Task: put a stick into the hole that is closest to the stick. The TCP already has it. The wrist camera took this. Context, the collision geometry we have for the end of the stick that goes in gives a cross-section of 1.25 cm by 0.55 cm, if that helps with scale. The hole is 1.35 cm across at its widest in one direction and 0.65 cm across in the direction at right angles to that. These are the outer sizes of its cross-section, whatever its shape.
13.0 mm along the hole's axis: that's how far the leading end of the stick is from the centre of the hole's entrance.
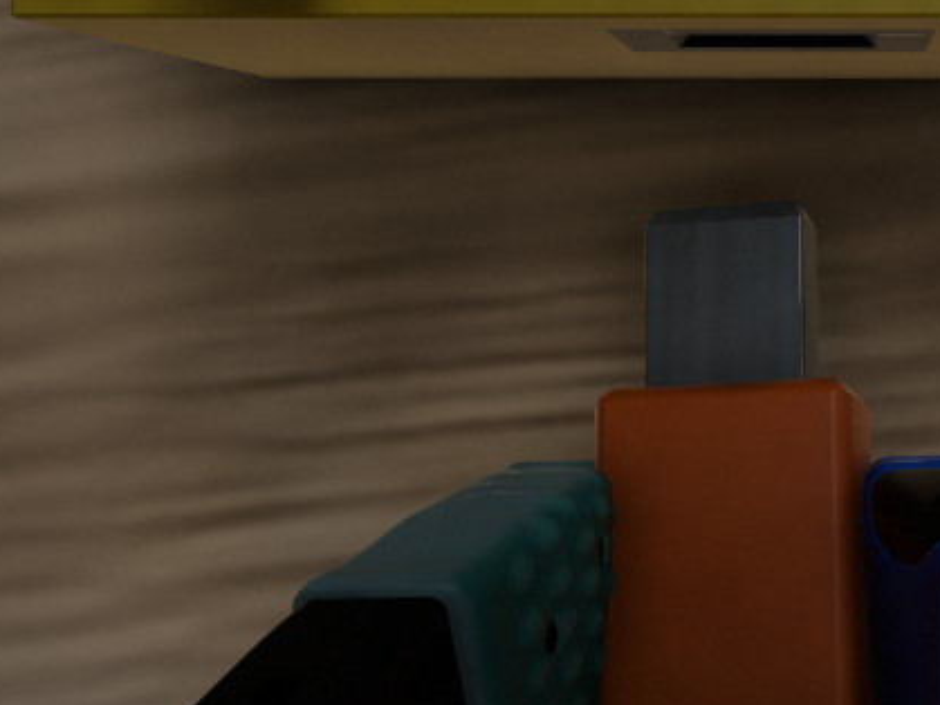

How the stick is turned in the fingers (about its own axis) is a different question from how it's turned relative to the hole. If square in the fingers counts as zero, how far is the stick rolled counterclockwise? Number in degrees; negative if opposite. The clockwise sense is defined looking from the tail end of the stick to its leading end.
11
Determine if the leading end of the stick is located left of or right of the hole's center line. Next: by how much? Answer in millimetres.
3.5 mm left
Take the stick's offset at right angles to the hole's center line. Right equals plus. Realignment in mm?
3.5 mm
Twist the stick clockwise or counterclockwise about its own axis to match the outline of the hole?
Clockwise
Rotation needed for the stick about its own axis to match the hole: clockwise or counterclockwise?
Clockwise
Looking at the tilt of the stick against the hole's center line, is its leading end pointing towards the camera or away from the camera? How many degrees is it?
15 deg away
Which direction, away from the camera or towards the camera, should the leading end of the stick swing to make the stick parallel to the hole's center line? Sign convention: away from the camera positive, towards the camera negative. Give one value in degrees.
-15
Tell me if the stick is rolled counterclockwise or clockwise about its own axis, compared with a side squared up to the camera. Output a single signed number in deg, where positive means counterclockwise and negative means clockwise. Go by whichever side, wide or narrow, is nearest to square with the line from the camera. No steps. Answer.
15
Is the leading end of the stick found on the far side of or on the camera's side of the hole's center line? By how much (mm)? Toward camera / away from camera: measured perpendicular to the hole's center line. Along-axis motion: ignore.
1.4 mm to the camera's side
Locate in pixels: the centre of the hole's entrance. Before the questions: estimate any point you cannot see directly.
[774, 41]
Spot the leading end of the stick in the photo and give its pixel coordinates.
[731, 211]
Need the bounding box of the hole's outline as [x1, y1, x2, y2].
[674, 35, 870, 46]
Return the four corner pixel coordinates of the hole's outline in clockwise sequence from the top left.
[674, 35], [870, 35], [868, 46], [685, 46]
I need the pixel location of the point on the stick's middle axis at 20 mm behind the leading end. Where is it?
[734, 467]
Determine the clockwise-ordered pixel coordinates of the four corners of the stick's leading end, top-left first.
[643, 208], [801, 195], [816, 214], [665, 226]
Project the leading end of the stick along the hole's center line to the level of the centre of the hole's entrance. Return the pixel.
[729, 38]
